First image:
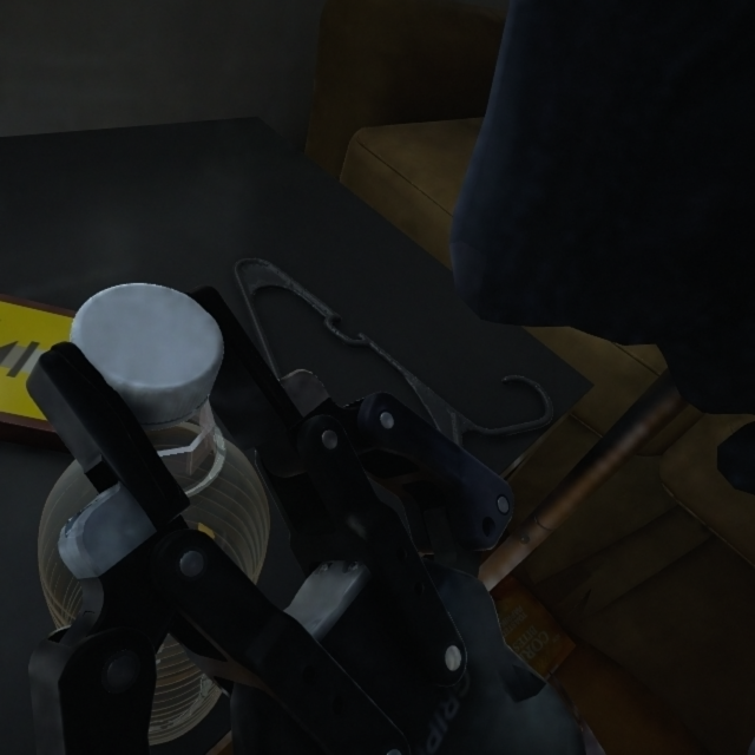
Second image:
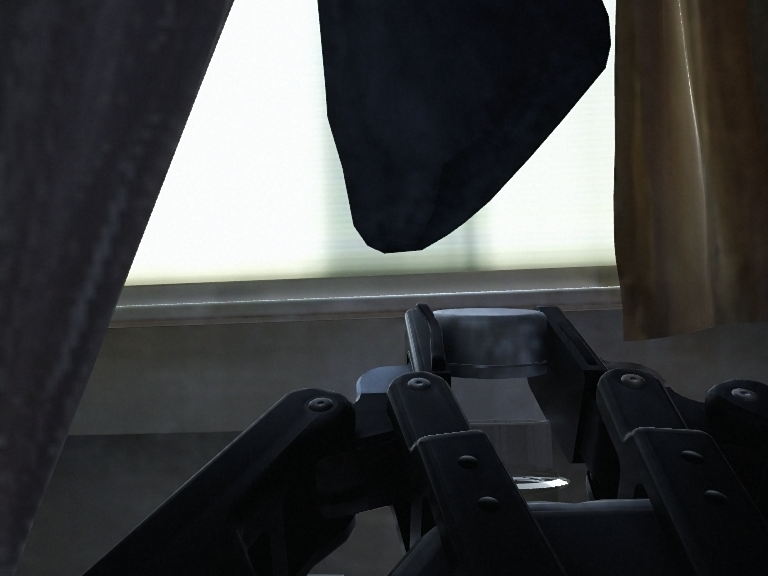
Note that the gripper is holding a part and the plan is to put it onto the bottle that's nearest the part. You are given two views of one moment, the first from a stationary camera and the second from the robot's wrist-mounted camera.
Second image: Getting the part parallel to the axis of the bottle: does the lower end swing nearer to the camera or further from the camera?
nearer
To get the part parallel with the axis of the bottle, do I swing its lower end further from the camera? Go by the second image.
no
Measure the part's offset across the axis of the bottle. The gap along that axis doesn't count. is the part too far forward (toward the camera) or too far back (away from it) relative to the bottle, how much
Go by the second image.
too far back, 4 mm
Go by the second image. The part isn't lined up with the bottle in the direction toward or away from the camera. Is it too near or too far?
Too far
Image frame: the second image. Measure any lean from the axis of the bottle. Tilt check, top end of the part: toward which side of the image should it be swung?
Left
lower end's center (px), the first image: x=144, y=373
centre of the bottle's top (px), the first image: x=164, y=416
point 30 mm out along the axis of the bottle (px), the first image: x=166, y=320
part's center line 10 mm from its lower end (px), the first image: x=150, y=345
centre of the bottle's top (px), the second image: x=499, y=421
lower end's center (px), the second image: x=486, y=369
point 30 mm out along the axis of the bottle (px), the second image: x=493, y=293
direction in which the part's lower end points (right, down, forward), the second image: [0.01, 1.00, 0.03]
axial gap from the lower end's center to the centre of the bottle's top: 12 mm
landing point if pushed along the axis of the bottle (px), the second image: x=489, y=420
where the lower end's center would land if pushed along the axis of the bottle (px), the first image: x=145, y=408
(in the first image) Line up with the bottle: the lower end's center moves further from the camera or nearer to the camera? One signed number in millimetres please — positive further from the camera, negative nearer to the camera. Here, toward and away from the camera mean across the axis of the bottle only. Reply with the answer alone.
-3
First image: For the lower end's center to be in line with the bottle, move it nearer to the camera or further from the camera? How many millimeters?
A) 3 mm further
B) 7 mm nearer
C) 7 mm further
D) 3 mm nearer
D
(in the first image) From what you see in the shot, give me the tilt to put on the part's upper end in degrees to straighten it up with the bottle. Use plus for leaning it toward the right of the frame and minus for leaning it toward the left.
-7°
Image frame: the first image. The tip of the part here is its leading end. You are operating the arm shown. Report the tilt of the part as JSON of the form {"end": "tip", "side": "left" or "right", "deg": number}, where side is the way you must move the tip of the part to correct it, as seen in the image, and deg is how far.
{"end": "tip", "side": "right", "deg": 7}
